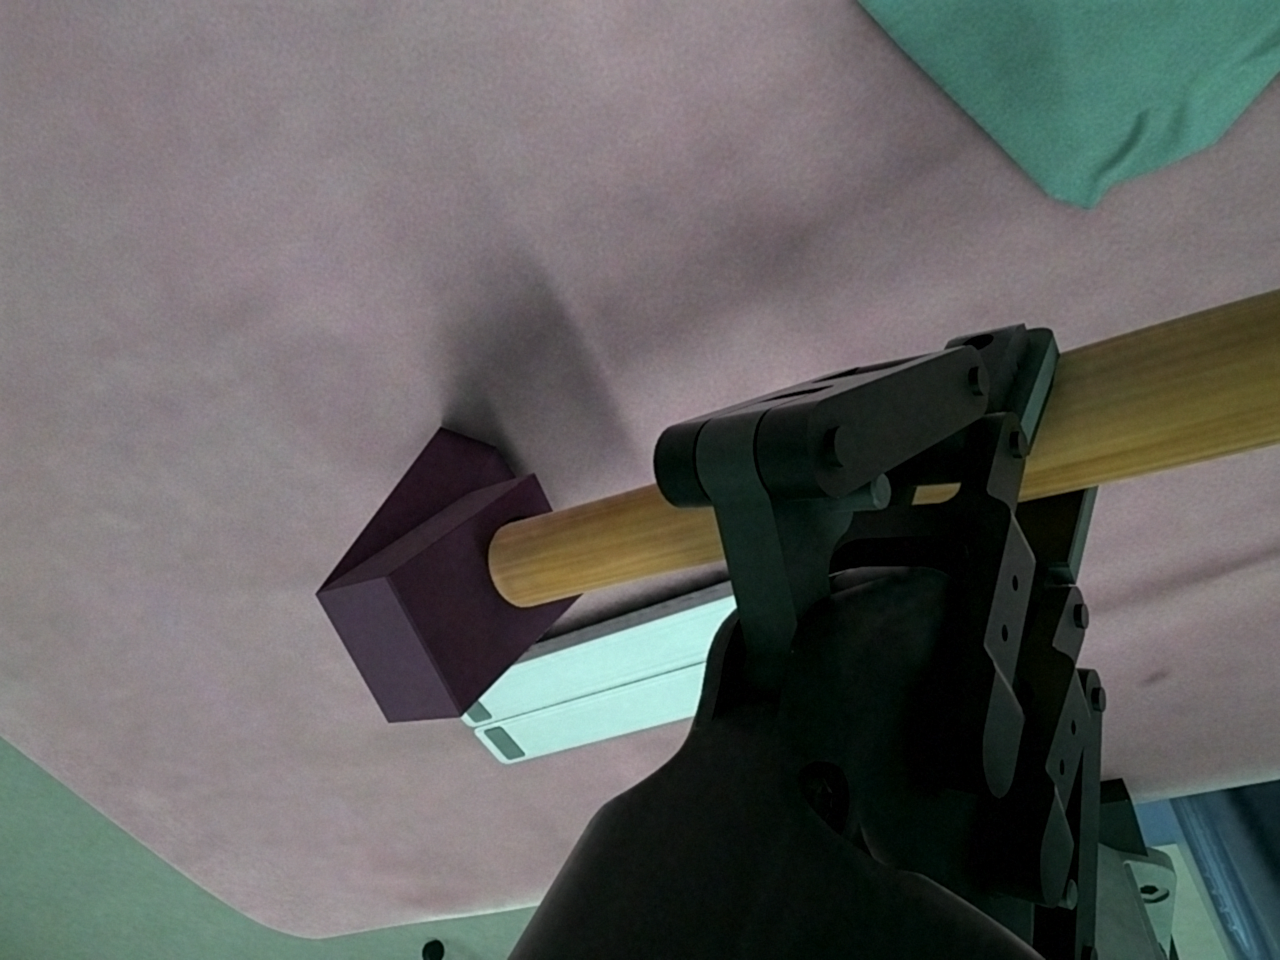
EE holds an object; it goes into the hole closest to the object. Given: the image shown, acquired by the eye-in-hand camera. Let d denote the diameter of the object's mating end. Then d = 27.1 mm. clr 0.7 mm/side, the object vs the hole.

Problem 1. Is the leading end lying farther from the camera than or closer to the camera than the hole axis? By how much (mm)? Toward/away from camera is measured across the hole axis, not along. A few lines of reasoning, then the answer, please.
Leading end at (515, 565), hole at (526, 556)
Gap along the axis ≈ 7.3 mm
Pushed straight in, it lands at (499, 569)
Its miss has a component of 29.3 px closer to the camera
Scale that way ≈ 2.13 px/mm
Offset = 29.3 / 2.13 = 13.8 mm
Final answer: 13.8 mm closer
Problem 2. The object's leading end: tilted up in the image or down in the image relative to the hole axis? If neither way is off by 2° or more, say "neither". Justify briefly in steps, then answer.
Leading end at (515, 565)
50 mm back along its center line: (645, 532)
If it were straight, that would be at (640, 537)
The difference has a component of 4.3 px up in the image
At about 3.49 px/mm, that's 4.3 / 3.49 = 1.2 mm
Its tail end leans asin(1.2 / 50) = 1° that way, so its leading end points down in the image
Final answer: neither
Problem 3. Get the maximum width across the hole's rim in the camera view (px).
84
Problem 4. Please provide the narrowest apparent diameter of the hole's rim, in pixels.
58
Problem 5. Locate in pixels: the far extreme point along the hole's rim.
(554, 550)
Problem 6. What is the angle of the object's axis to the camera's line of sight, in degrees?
49
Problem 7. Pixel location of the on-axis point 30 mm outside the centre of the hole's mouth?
(594, 540)
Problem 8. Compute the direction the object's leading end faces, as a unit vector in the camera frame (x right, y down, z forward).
[-0.83, 0.25, 0.50]
